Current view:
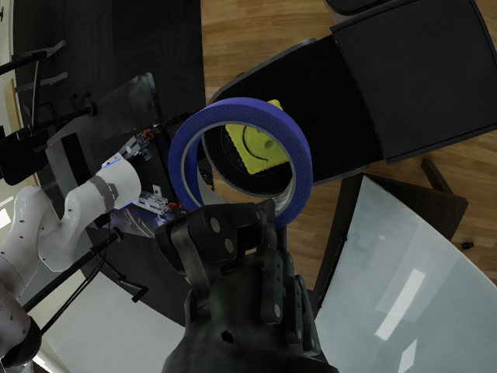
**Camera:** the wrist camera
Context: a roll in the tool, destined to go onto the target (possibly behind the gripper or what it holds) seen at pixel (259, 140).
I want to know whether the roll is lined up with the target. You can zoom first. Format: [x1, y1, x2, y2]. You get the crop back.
[160, 80, 380, 300]
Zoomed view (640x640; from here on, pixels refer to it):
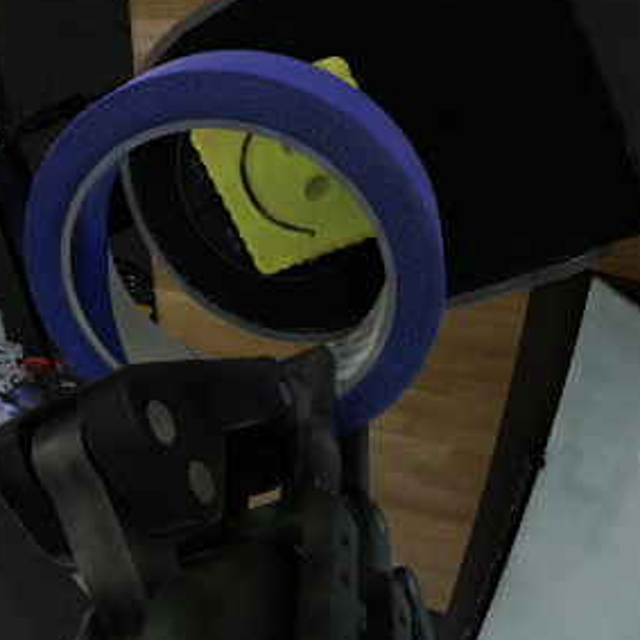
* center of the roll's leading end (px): (242, 244)
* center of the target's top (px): (290, 175)
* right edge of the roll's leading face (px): (440, 259)
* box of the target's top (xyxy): [184, 56, 406, 279]
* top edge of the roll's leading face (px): (239, 49)
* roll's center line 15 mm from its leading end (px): (229, 270)
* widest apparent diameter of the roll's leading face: 384 px
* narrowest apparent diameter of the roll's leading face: 340 px
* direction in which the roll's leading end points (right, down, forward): [0.20, -0.50, 0.84]
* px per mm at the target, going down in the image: 3.3
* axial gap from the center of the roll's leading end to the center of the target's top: 24 mm
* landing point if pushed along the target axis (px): (280, 215)
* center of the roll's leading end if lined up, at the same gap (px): (252, 200)
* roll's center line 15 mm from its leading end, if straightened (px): (215, 266)

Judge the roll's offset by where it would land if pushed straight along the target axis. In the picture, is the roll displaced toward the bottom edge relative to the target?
Yes

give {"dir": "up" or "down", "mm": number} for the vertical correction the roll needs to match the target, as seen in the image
{"dir": "up", "mm": 13}

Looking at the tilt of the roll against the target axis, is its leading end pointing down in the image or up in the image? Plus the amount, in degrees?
2.8 degrees up

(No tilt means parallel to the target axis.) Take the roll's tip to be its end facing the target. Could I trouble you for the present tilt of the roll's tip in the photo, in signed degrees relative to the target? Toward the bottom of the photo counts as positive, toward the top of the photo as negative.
-2.8°

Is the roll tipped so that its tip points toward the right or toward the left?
Its tip points toward the left.
